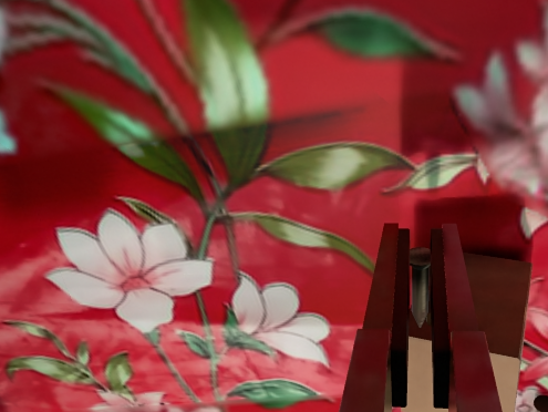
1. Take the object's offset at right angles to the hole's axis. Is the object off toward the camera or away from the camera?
toward the camera

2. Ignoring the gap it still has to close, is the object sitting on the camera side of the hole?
Yes

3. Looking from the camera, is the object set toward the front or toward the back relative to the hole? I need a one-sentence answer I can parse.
It is set toward the front.

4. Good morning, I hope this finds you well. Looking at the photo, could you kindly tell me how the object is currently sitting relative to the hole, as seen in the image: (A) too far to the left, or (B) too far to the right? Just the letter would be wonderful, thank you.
A

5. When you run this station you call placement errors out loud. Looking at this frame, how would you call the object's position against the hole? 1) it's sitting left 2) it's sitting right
1
